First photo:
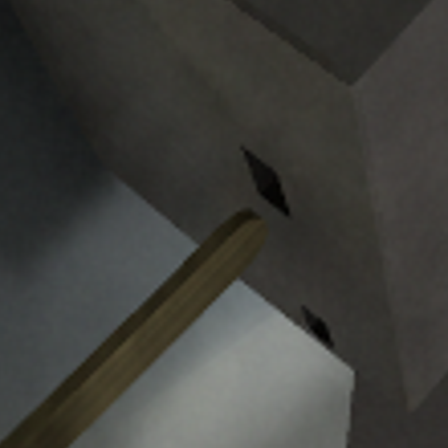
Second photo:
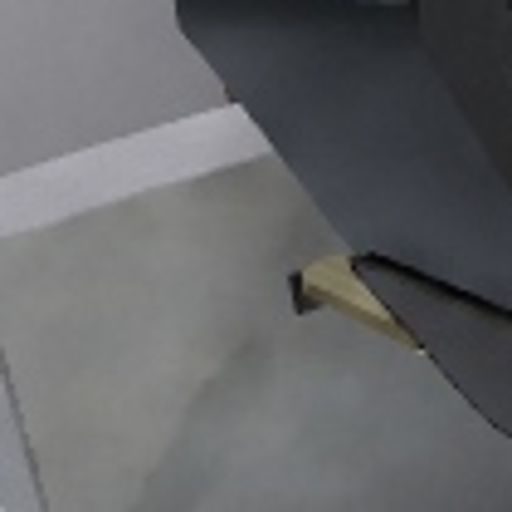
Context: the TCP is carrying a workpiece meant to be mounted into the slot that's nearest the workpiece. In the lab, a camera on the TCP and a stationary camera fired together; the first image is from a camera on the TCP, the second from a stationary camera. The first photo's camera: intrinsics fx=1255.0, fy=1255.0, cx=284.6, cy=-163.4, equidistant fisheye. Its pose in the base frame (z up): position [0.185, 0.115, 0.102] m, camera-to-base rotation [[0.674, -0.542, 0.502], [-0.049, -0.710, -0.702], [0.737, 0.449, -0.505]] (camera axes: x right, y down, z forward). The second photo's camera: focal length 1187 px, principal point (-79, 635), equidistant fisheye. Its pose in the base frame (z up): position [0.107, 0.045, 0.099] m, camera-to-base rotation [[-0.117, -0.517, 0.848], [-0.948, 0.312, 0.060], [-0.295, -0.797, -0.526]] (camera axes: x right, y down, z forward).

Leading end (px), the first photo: (261, 219)
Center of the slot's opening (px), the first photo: (267, 184)
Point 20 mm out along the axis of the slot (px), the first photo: (140, 315)
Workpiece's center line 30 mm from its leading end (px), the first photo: (57, 423)
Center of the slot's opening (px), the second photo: (339, 279)
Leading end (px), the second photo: (323, 266)
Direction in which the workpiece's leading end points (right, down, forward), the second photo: [-0.24, -0.48, 0.84]
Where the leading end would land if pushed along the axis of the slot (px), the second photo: (303, 257)
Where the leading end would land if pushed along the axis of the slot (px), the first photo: (289, 189)
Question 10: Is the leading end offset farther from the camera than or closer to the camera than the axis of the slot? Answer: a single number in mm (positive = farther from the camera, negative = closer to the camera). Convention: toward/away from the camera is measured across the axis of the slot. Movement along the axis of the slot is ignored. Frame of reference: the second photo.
-5.7
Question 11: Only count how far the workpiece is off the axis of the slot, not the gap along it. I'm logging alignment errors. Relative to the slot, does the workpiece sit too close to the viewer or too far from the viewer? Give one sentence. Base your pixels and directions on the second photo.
It sits too close to the viewer.
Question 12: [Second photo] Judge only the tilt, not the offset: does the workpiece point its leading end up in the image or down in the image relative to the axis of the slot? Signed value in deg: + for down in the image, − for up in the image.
0
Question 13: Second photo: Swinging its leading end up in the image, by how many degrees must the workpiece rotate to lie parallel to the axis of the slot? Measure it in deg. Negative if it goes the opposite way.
0
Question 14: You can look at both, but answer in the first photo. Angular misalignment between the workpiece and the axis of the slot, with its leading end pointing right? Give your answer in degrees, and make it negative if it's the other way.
0
